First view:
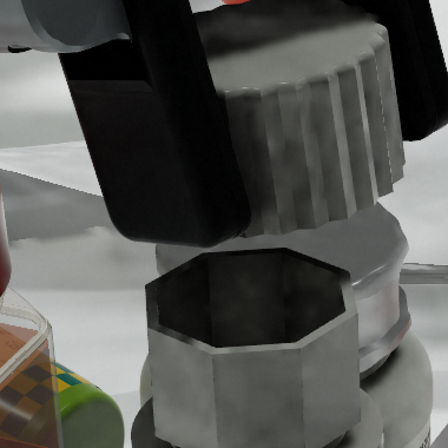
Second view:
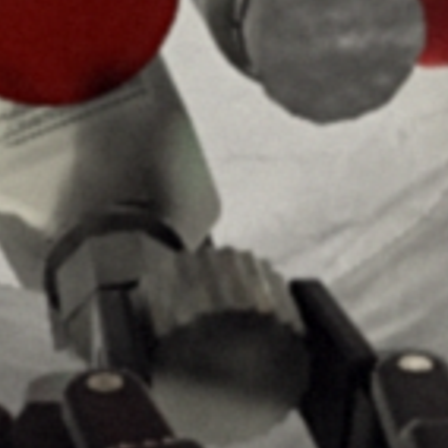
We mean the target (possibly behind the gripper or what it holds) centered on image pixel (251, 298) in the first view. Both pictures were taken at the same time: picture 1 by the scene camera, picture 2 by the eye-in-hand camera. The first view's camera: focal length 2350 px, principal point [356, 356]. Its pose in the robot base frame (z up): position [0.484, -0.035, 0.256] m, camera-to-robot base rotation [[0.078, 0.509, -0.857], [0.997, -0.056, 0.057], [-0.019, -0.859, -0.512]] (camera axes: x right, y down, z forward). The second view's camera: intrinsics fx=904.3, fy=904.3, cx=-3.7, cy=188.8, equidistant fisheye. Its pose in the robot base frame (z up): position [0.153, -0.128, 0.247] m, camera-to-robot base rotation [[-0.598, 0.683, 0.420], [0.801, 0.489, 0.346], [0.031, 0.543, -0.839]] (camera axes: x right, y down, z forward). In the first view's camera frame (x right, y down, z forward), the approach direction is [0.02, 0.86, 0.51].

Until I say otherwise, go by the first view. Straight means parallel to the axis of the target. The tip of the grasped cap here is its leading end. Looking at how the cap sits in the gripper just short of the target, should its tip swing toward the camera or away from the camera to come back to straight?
Its tip should swing 3° away from the camera.

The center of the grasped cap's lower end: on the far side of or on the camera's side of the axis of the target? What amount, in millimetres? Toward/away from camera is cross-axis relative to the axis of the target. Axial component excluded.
Far side, 16 mm

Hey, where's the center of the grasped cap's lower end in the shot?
[276, 180]

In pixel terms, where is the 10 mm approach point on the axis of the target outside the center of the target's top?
[247, 226]

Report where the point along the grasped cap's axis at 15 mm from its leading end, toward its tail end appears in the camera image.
[260, 70]

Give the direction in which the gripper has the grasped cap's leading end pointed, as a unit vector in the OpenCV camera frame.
[0.12, 0.87, 0.47]

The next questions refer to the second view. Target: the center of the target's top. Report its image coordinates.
[129, 331]

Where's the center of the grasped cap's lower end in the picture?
[206, 319]

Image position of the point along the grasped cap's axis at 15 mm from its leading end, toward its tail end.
[221, 369]

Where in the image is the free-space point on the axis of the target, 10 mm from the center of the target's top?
[137, 366]

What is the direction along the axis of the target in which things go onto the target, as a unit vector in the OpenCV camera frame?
[-0.03, -0.54, 0.84]

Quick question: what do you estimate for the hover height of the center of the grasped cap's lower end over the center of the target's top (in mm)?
8 mm

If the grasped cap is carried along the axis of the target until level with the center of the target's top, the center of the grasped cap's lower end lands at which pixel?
[197, 291]

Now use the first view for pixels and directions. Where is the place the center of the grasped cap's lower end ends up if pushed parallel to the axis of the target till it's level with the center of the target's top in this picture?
[279, 238]

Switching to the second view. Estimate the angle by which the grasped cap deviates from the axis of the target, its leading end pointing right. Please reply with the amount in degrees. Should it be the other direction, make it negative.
1

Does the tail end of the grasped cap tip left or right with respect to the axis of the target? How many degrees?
Left, 1 deg
